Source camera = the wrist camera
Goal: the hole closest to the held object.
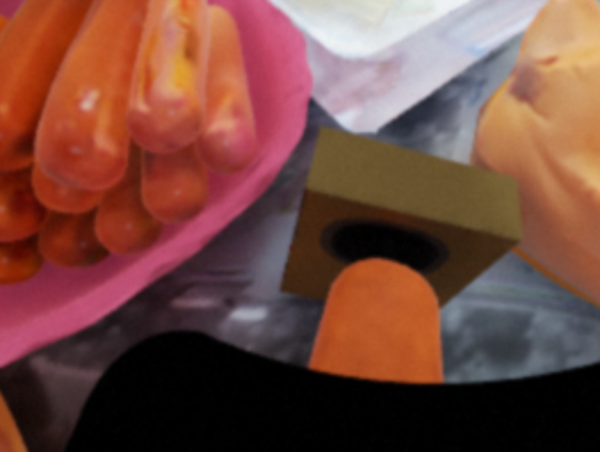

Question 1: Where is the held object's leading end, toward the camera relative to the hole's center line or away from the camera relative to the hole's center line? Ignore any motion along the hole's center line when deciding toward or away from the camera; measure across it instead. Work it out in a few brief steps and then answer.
Leading end at x=384, y=264, hole at x=383, y=250
Gap along the axis ≈ 7.6 mm
Pushed straight in, it lands at x=387, y=237
Its miss has a component of 13.4 px toward the camera
Scale that way ≈ 1.89 px/mm
Offset = 13.4 / 1.89 = 7.1 mm
Answer: toward

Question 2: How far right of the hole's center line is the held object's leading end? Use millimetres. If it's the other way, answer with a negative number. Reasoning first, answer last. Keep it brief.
Leading end at x=384, y=264, hole at x=383, y=250
Gap along the axis ≈ 7.6 mm
Pushed straight in, it lands at x=387, y=237
Its miss has a component of 2.3 px right
Scale that way ≈ 3.91 px/mm
Offset = 2.3 / 3.91 = 0.6 mm
Answer: +0.6

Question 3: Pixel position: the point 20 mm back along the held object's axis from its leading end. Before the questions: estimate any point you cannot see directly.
x=377, y=351

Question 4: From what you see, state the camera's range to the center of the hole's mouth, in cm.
11.5 cm

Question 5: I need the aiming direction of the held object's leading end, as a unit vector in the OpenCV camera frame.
[0.09, -0.78, 0.62]

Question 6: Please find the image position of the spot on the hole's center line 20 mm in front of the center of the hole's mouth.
x=375, y=326
